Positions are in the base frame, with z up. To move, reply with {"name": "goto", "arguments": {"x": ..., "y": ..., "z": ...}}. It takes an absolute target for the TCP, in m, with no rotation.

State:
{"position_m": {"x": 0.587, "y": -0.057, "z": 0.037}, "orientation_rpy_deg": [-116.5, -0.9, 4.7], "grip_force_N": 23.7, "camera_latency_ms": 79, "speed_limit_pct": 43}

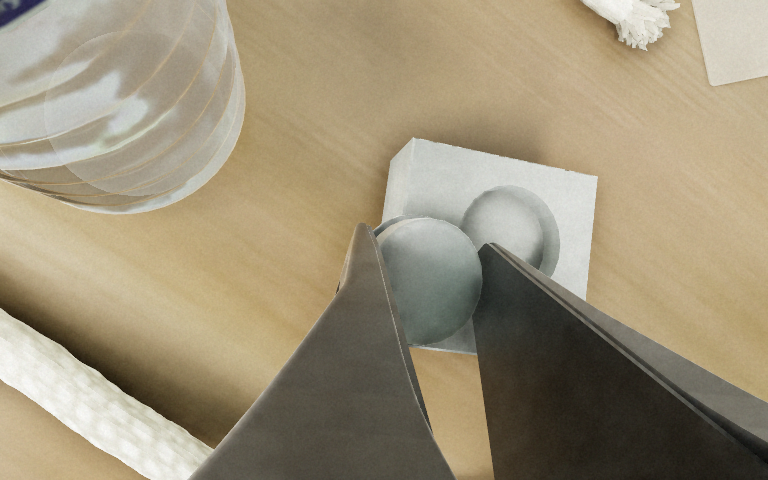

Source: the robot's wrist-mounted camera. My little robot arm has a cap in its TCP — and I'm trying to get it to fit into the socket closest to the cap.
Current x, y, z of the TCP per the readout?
{"x": 0.587, "y": -0.057, "z": 0.037}
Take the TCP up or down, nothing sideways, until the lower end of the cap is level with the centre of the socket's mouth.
{"name": "goto", "arguments": {"x": 0.587, "y": -0.057, "z": 0.034}}
